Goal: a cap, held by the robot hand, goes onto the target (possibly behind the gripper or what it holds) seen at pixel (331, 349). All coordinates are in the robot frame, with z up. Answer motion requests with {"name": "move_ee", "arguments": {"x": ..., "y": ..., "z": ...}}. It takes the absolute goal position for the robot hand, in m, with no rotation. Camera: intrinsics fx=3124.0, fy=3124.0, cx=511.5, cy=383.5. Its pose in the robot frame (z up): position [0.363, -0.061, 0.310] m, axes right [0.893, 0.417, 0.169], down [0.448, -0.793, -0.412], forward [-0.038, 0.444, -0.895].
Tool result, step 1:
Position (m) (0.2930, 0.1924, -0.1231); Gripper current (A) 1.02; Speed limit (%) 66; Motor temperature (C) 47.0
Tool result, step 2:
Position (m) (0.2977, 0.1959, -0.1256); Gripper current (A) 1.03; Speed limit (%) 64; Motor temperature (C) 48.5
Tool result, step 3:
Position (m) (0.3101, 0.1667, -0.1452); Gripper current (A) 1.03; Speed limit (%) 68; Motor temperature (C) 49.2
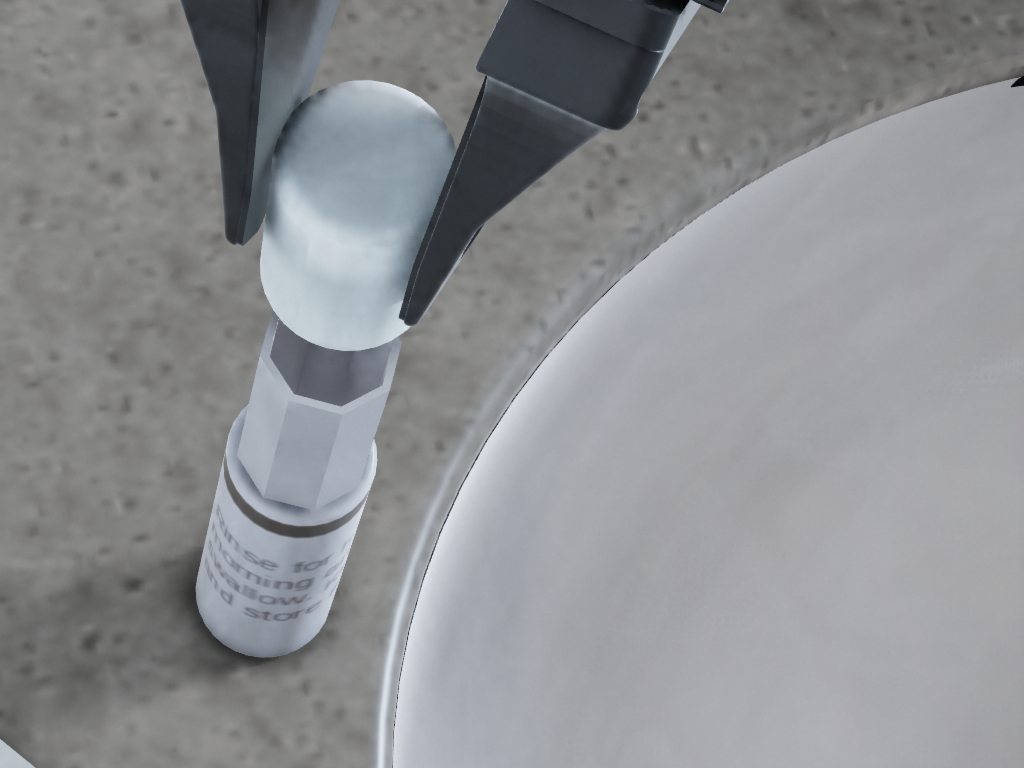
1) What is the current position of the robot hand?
(0.3101, 0.1667, -0.1452)
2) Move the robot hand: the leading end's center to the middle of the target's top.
{"name": "move_ee", "arguments": {"x": 0.3137, "y": 0.1548, "z": -0.1496}}
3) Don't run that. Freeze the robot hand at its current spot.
{"name": "move_ee", "arguments": {"x": 0.3101, "y": 0.1667, "z": -0.1452}}
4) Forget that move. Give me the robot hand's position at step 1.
(0.2930, 0.1924, -0.1231)
